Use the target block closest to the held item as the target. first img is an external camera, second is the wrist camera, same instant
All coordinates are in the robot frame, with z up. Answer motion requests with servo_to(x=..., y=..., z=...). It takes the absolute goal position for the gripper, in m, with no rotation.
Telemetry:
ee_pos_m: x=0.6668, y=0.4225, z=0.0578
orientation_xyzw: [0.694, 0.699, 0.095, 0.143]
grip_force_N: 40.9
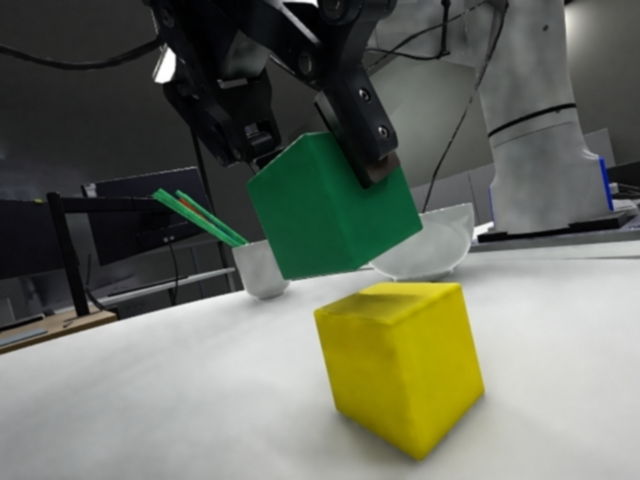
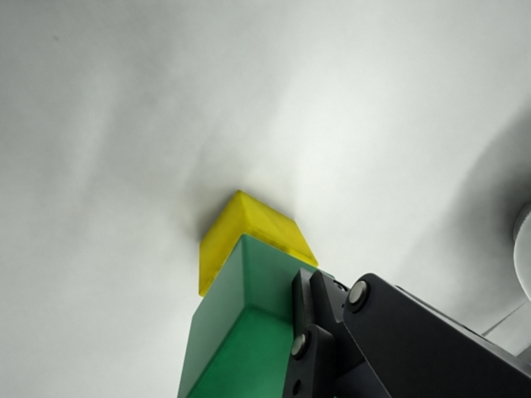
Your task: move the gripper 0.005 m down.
servo_to(x=0.6668, y=0.4225, z=0.0528)
